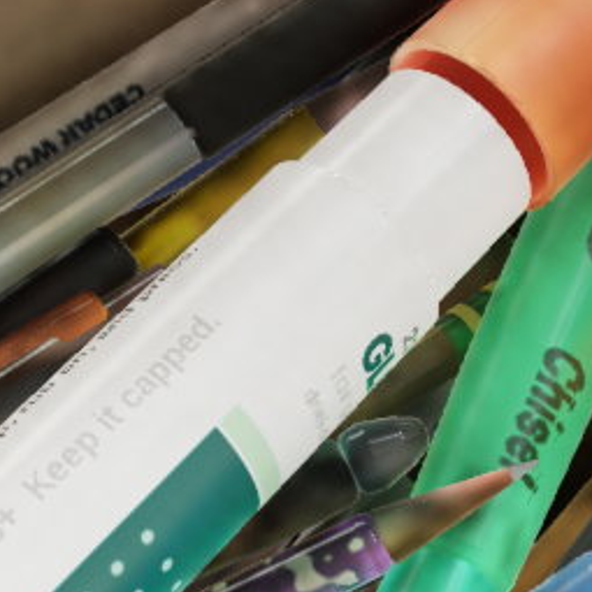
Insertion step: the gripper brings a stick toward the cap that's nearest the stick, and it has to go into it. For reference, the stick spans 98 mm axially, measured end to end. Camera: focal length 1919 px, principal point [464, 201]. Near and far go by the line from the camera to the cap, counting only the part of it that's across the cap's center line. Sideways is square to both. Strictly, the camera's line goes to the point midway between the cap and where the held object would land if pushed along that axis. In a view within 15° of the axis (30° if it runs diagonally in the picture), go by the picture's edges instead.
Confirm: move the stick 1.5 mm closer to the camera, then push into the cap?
Yes. It's already straight, so go ahead.

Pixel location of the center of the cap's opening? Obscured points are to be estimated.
[469, 128]

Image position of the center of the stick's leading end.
[454, 145]

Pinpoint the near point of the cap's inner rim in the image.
[505, 94]

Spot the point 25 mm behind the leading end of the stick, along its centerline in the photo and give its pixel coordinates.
[320, 279]

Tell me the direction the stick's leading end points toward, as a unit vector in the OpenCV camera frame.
[0.62, -0.64, 0.45]

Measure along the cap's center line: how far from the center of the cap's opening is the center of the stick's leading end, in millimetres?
2.2 mm

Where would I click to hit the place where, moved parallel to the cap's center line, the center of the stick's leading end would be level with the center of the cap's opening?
[466, 133]

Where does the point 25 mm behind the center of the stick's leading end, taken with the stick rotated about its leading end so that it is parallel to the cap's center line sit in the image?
[318, 276]
